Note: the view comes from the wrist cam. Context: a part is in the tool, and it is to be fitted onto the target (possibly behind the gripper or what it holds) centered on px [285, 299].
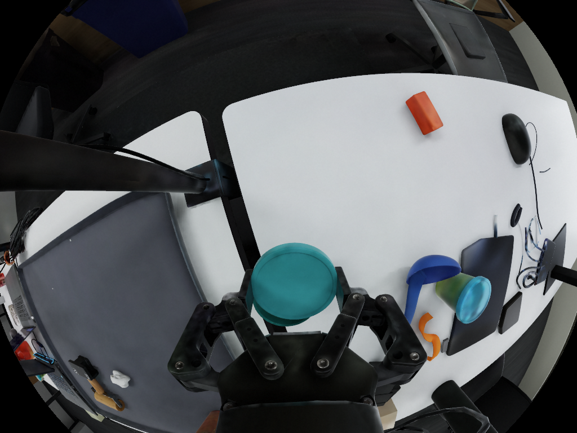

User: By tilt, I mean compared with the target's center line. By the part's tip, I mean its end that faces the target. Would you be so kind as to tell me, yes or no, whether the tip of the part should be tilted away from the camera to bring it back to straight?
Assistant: Yes
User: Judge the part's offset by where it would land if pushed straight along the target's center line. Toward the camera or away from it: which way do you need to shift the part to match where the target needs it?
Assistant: Away
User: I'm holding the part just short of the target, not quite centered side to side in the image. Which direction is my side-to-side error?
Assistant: Rightward.
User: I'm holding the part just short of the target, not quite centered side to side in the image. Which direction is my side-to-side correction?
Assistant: Leftward.
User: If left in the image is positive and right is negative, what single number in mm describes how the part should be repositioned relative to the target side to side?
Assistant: +8.1 mm
